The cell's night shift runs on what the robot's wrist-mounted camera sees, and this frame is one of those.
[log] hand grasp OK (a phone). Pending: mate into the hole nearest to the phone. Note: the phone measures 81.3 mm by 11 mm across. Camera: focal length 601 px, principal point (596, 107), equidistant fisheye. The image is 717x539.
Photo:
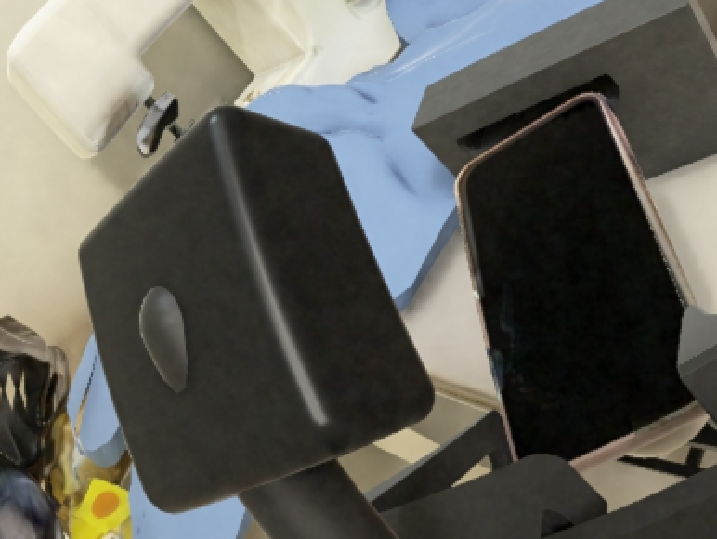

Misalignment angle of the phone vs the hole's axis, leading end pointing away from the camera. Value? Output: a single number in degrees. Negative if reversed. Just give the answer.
3
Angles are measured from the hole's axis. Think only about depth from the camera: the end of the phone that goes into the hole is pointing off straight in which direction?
Away from the camera
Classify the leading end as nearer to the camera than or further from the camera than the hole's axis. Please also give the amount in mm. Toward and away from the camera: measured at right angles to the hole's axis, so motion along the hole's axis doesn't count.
0.9 mm further
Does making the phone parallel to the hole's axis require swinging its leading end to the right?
yes
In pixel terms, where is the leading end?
(527, 134)
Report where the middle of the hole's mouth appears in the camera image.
(535, 119)
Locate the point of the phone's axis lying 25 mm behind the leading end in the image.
(537, 171)
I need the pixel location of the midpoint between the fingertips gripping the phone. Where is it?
(598, 377)
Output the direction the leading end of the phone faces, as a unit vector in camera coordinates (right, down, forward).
[-0.26, -0.60, 0.76]
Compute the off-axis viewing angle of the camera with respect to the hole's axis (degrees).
40
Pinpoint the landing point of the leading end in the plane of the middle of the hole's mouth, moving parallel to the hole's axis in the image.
(529, 120)
